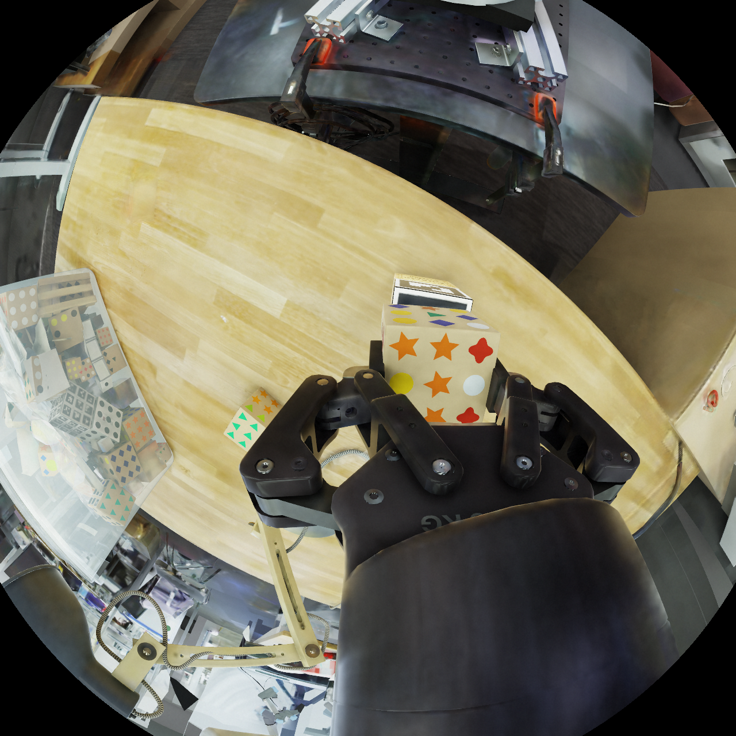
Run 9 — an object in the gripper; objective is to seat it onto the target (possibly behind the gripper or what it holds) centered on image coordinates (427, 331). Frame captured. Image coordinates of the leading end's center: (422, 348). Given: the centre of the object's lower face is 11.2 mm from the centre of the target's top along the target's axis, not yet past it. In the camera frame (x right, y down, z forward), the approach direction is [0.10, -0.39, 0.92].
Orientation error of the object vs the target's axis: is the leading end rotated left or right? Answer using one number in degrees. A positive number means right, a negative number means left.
-4.0
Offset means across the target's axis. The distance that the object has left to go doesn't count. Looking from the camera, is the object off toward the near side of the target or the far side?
Far side
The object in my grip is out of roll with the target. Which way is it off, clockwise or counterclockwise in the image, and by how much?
Counterclockwise, by 3.9°.
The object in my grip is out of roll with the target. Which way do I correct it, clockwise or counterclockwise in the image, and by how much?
Clockwise, by 3.9°.
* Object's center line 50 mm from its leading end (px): (436, 378)
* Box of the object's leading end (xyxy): [378, 303, 468, 388]
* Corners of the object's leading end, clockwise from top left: (383, 303), (468, 309), (456, 388), (378, 384)
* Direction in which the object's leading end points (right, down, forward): [0.03, -0.38, 0.93]
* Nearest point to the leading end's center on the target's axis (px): (429, 336)
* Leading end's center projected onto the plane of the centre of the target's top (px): (421, 342)
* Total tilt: 4.0°
